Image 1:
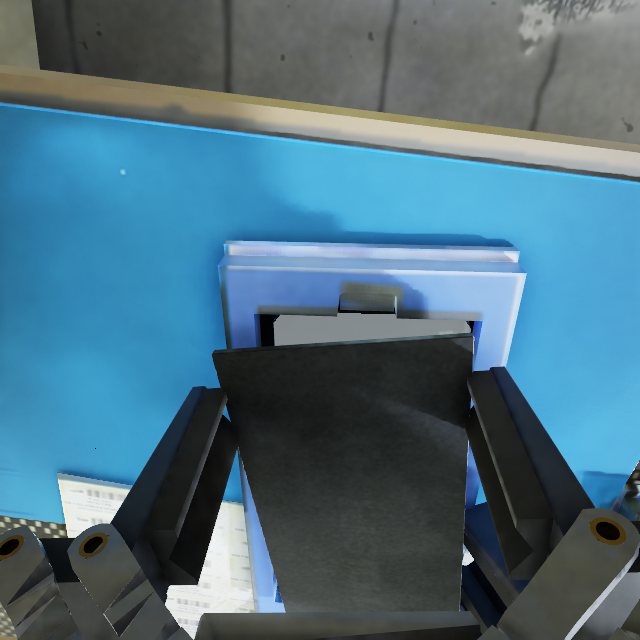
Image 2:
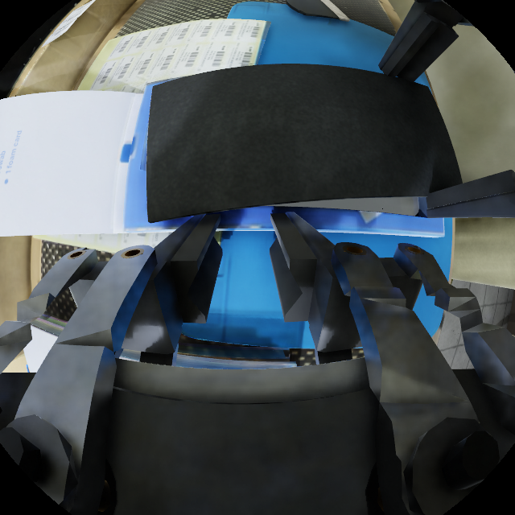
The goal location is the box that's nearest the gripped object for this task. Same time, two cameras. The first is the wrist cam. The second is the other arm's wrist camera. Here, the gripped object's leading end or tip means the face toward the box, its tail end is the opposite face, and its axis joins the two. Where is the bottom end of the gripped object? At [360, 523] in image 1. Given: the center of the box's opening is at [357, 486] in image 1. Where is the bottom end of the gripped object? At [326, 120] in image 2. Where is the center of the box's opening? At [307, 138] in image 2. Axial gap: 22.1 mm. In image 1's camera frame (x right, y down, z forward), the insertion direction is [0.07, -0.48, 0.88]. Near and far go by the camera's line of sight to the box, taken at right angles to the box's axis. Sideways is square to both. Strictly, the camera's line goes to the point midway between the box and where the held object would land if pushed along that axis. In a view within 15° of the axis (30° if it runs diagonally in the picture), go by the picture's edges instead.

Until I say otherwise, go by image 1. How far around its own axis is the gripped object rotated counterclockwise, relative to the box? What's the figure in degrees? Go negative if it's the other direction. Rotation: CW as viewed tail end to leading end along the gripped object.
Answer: 6.8
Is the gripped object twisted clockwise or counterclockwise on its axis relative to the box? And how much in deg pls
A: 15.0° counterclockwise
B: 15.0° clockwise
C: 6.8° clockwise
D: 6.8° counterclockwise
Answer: D
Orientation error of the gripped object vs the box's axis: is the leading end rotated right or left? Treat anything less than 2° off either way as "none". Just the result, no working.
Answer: none
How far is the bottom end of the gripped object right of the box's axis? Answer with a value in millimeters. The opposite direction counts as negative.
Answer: 1
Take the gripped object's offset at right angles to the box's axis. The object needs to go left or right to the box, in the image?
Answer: Left
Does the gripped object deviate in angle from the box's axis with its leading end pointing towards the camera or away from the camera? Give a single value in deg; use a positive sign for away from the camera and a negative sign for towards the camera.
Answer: -2.6
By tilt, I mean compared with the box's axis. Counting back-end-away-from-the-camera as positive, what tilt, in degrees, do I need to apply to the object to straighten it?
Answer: -2.6 degrees
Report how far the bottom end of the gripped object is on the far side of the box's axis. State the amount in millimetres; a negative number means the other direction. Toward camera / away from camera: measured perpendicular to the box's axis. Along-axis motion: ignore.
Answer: -4
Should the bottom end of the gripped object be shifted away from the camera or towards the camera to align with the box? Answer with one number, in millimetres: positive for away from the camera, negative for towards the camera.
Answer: 4
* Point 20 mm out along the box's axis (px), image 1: [357, 525]
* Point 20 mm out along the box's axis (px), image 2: [317, 120]
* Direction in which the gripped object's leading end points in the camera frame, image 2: [0.01, -0.04, 1.00]
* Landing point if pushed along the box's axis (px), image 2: [314, 140]
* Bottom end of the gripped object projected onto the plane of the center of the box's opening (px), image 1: [360, 479]
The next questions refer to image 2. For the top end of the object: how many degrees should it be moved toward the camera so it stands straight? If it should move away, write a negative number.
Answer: -1.5°
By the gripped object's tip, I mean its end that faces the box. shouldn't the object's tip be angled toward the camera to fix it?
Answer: yes
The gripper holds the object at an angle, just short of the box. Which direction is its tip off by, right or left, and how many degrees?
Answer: Right, 2.1 degrees
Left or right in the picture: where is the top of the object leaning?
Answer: Left
